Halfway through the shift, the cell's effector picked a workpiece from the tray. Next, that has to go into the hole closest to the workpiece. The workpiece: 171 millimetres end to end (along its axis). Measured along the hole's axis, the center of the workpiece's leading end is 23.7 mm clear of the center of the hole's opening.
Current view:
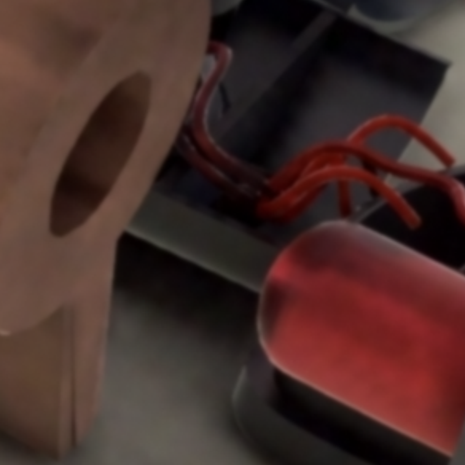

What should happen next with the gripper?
Move the workpiece 2.2 mm toward the top of the picture. Then guide it straight in.
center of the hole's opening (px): (100, 154)
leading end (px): (274, 272)
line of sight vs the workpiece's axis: 75°
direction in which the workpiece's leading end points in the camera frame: [-0.81, -0.47, 0.34]
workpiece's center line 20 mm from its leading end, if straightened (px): (432, 358)
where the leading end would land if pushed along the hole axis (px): (92, 172)
